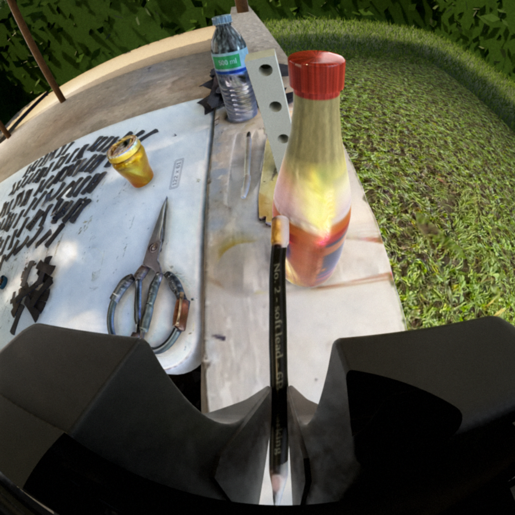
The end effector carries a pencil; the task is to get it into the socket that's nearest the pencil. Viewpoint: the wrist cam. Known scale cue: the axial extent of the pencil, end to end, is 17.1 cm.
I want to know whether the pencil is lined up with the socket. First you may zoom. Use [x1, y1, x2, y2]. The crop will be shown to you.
[140, 50, 390, 300]
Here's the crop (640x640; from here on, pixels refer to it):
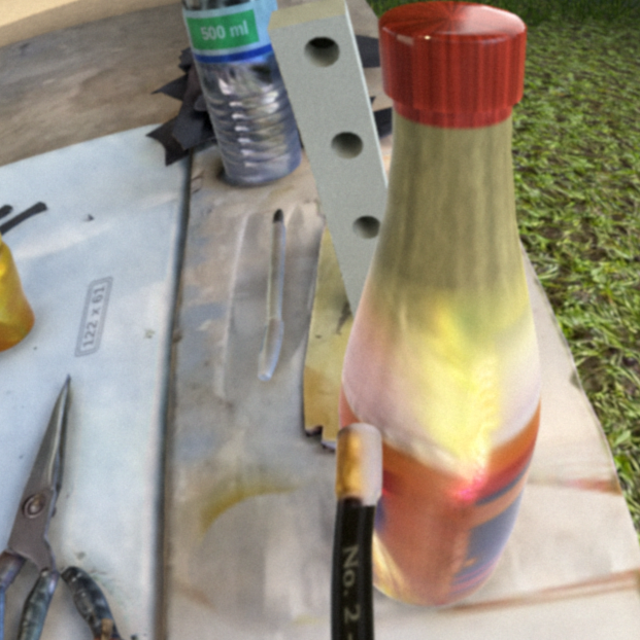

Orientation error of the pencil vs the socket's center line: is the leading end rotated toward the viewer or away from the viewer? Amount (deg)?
away, 0.9 degrees

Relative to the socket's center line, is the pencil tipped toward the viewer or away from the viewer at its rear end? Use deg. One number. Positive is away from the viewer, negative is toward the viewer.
-0.9
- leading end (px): (358,435)
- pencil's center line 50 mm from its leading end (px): (362,614)
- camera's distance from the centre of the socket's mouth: 29.6 cm
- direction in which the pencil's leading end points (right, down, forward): [0.03, -0.87, 0.50]
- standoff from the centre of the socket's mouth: 159.6 mm
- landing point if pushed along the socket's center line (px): (346,146)
